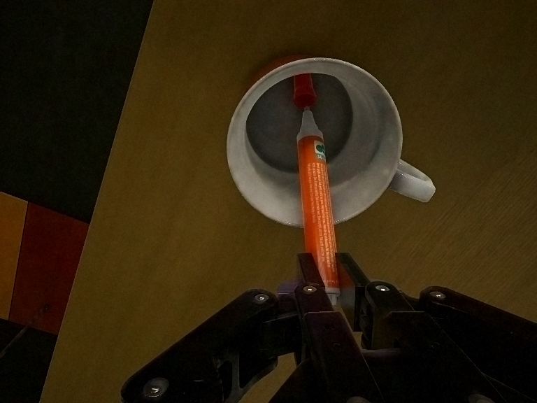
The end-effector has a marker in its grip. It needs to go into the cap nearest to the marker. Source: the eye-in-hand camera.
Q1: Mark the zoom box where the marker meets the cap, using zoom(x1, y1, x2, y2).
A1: zoom(260, 70, 360, 170)
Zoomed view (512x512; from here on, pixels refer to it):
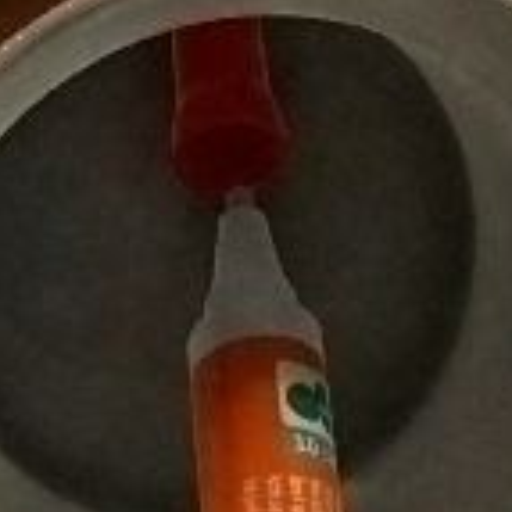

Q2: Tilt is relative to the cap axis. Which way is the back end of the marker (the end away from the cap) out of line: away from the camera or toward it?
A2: Toward it

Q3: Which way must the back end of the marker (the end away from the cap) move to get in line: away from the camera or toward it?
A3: Away from the camera

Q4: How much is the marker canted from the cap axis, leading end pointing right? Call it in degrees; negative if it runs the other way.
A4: 0
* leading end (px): (238, 192)
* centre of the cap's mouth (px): (229, 157)
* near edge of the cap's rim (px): (226, 124)
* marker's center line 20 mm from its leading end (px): (250, 311)
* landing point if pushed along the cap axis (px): (236, 166)
